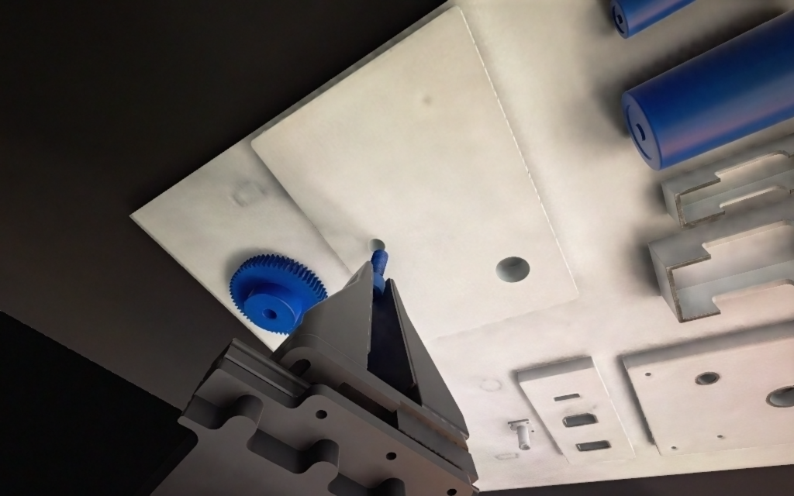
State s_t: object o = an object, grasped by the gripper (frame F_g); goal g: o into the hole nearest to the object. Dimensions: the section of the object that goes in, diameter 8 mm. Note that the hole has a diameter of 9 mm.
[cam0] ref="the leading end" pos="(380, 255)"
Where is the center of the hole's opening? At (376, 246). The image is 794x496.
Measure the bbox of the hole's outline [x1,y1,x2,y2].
[368, 239, 384, 253]
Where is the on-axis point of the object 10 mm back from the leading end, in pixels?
(376, 268)
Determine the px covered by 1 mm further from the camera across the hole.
1.5
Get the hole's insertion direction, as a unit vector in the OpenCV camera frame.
[0.15, -0.57, 0.81]
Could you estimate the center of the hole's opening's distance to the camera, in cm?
19.4 cm
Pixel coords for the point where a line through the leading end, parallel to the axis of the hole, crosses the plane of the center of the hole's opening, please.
(383, 247)
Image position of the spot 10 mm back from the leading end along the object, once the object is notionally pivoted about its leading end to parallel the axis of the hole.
(376, 267)
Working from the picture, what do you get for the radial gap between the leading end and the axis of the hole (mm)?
3.6 mm
